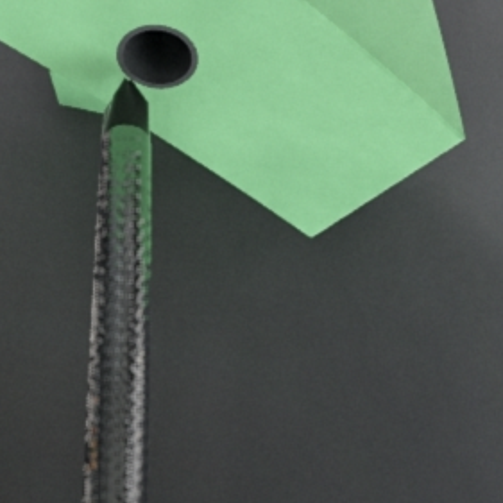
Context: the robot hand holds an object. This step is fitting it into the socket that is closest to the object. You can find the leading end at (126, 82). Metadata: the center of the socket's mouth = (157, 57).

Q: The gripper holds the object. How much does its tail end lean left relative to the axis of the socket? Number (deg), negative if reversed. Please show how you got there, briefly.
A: Leading end at (126, 82)
50 mm back along its center line: (117, 419)
If it were straight, that would be at (67, 417)
The difference has a component of 48.9 px right
At about 10.54 px/mm, that's 48.9 / 10.54 = 4.6 mm
Its tail end leans asin(4.6 / 50) = 5° that way, so its leading end points left
Answer: -5
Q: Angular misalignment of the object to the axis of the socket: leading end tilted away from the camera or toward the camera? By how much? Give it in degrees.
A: away, 1°
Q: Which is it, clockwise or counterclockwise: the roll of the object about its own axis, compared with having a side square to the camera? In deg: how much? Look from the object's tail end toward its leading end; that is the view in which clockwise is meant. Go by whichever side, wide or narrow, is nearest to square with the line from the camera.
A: clockwise, 23°
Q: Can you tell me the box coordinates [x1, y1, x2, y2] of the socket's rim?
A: [122, 29, 192, 84]
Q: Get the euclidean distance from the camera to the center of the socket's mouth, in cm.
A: 11.7 cm
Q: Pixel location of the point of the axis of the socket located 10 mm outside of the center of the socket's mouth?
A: (150, 106)
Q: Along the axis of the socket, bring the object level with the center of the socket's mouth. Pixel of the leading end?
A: (129, 69)
